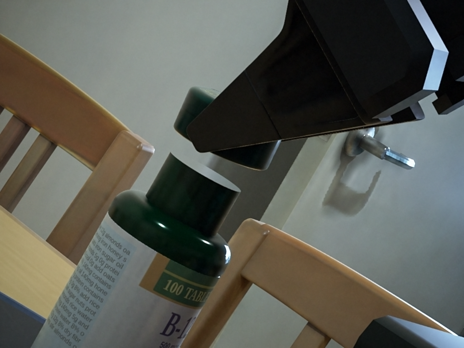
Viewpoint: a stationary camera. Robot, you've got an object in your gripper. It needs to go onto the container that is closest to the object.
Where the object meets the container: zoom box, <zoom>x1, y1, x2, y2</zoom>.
<zoom>160, 80, 330, 250</zoom>
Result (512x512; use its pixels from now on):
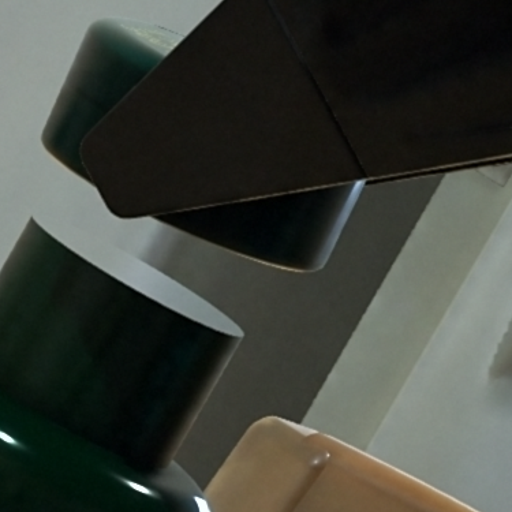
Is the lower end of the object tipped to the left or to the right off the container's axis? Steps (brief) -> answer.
Lower end at [180, 204]
10 mm back along its center line: [213, 133]
If it were straight, that would be at [219, 136]
The difference has a component of 6.9 px to the left
At about 7.92 px/mm, that's 6.9 / 7.92 = 0.9 mm
Its top leans asin(0.9 / 10) = 5° that way, so its lower end points to the right
So: Right
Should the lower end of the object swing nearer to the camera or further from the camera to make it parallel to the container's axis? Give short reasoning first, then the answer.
If it were straight, the object would be seen about 85° from end-on
It's seen about 81° from end-on
Its top leans 85 - 81 = 4° nearer to the camera, so its lower end points further from the camera
So: Nearer
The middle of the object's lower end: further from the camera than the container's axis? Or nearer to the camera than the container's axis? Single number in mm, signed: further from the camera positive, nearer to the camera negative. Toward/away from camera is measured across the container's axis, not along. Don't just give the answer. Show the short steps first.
Lower end at [180, 204], container at [138, 274]
Gap along the axis ≈ 10.4 mm
Pushed straight on, it lands at [139, 275]
Its miss has a component of 0.3 px nearer to the camera
Scale that way ≈ 0.89 px/mm
Offset = 0.3 / 0.89 = 0.3 mm
So: -0.3
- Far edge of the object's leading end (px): [191, 184]
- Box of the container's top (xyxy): [32, 213, 244, 336]
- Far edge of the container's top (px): [145, 262]
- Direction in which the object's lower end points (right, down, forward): [-0.42, 0.89, 0.17]
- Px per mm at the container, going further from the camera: 0.9
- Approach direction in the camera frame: [-0.50, 0.86, 0.11]
